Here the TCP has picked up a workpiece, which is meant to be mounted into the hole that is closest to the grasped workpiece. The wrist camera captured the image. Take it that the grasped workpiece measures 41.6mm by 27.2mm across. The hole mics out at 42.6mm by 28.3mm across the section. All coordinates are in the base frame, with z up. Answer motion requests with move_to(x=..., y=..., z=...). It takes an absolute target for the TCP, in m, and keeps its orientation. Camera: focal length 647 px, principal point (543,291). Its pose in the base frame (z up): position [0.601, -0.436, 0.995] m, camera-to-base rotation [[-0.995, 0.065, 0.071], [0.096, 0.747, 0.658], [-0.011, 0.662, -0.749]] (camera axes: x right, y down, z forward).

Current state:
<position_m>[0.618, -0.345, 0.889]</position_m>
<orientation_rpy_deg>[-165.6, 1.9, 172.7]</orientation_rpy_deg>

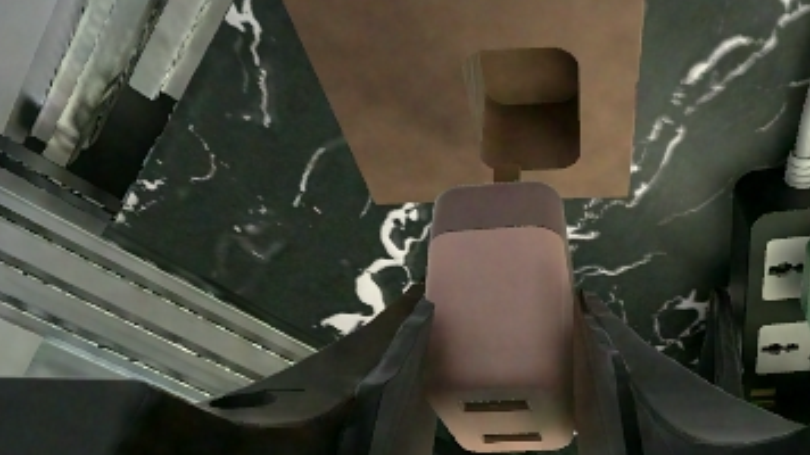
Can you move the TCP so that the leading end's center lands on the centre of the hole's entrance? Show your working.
Now at [0.618, -0.345, 0.889]
Move by [-0.003, -0.006, -0.021]
x: 0.618 - 0.003 = 0.615
y: -0.345 - 0.006 = -0.351
z: 0.889 - 0.021 = 0.868
Answer: move_to(x=0.615, y=-0.351, z=0.868)
